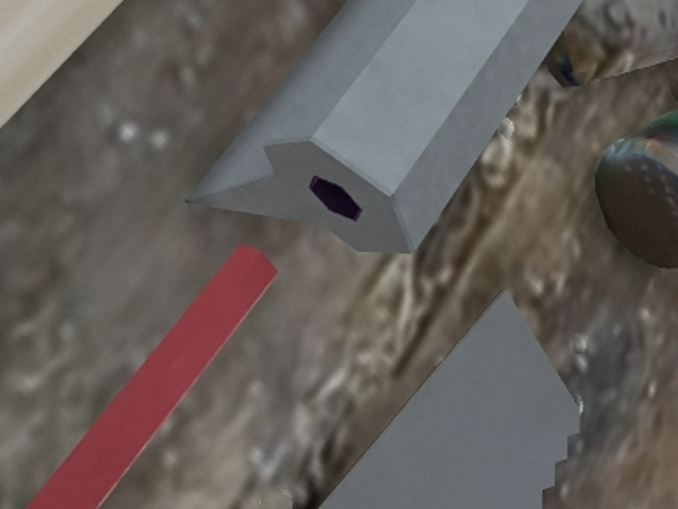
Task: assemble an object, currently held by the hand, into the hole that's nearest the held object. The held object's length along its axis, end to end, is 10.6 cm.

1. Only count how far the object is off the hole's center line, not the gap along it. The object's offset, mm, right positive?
-2.8 mm
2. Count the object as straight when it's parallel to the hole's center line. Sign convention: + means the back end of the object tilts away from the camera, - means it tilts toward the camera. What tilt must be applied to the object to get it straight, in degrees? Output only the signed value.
+8
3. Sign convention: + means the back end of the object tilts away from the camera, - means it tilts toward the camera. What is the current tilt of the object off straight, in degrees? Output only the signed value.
-8
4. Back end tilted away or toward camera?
toward
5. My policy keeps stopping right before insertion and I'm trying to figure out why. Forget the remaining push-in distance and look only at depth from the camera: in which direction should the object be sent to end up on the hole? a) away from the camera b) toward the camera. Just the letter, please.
b
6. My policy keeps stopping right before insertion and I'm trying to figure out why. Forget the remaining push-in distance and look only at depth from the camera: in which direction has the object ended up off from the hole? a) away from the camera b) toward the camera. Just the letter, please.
a
